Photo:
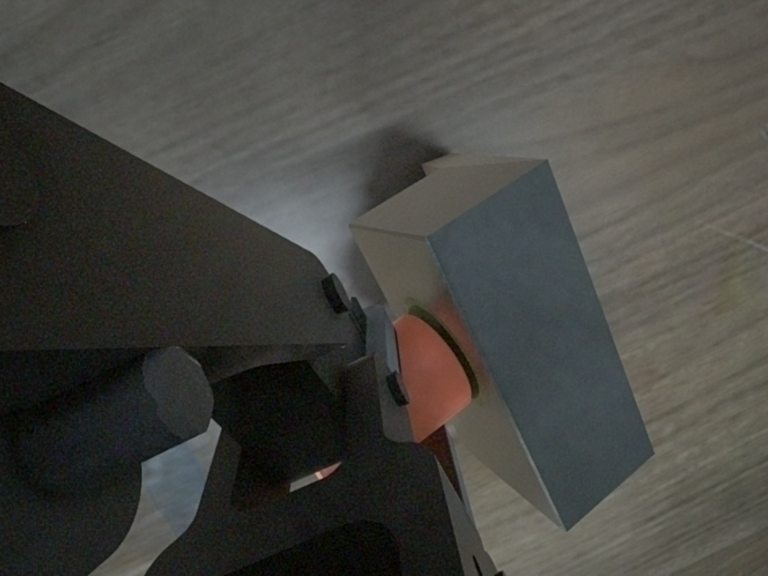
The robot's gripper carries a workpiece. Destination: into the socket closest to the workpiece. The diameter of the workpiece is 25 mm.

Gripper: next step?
Tilt the workpiece's rear end 4 degrees away from the viewer, pivoting on its leading end. Shift the workpiece 1.6 mm away from the viewer. Then slide it straight in.
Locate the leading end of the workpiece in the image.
(434, 359)
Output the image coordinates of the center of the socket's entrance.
(442, 351)
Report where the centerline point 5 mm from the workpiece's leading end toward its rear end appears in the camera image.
(418, 371)
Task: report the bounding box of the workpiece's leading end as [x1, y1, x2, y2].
[401, 313, 472, 404]
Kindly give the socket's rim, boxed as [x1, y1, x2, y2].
[408, 304, 479, 398]
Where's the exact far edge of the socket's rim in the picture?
(430, 360)
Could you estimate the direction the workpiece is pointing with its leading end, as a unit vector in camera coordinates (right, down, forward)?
[0.79, -0.52, 0.32]
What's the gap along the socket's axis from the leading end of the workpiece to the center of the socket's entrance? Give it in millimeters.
2.9 mm
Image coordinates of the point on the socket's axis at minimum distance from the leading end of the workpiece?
(432, 358)
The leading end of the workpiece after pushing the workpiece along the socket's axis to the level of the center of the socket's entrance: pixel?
(444, 352)
